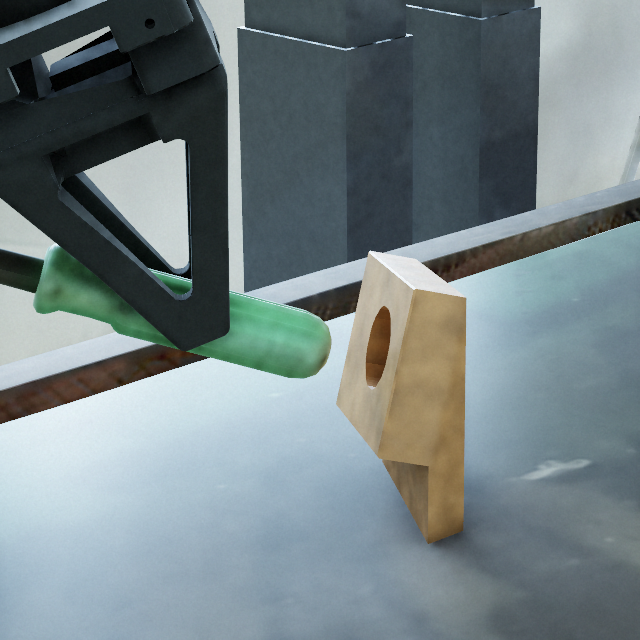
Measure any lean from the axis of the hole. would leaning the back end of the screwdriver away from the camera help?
no

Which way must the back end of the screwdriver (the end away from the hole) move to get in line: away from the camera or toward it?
Toward it

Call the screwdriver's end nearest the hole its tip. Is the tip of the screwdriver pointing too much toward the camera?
Yes

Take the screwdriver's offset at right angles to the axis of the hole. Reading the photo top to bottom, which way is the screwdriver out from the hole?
Toward the bottom

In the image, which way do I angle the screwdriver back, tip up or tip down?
Tip up

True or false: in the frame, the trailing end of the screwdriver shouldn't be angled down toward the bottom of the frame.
False

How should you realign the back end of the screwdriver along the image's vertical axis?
Tilt it down
